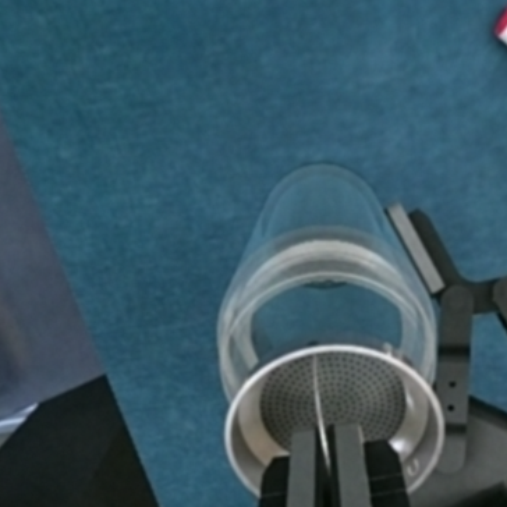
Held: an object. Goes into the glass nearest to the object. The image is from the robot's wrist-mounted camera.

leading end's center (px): (333, 407)
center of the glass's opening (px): (328, 375)
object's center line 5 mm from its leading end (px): (333, 418)
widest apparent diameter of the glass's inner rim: 194 px
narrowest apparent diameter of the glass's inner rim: 171 px
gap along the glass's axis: 18.7 mm
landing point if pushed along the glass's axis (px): (331, 373)
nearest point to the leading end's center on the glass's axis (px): (330, 409)
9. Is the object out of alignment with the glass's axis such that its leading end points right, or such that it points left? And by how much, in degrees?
0°
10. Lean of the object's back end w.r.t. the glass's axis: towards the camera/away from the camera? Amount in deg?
away, 4°
